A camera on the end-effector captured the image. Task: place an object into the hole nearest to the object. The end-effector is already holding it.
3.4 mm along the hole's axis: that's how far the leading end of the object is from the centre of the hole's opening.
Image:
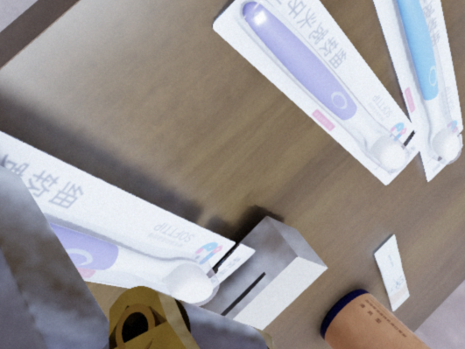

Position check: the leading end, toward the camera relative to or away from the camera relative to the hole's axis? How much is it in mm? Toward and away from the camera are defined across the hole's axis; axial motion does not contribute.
Away, 6.7 mm

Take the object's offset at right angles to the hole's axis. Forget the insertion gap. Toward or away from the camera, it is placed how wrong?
Too far away from the camera

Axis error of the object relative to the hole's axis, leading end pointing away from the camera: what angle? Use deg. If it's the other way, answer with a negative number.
9

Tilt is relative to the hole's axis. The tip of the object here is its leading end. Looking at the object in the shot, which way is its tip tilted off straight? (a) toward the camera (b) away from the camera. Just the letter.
b

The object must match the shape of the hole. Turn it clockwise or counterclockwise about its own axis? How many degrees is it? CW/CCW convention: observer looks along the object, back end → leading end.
Counterclockwise, 1°

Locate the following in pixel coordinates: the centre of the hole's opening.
(238, 299)

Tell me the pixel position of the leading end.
(228, 274)

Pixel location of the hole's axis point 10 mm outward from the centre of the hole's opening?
(228, 297)

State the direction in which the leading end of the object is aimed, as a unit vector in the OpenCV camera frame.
[0.48, 0.40, 0.78]

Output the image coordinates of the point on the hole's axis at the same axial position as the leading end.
(235, 299)

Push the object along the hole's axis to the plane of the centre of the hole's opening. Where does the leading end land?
(232, 275)
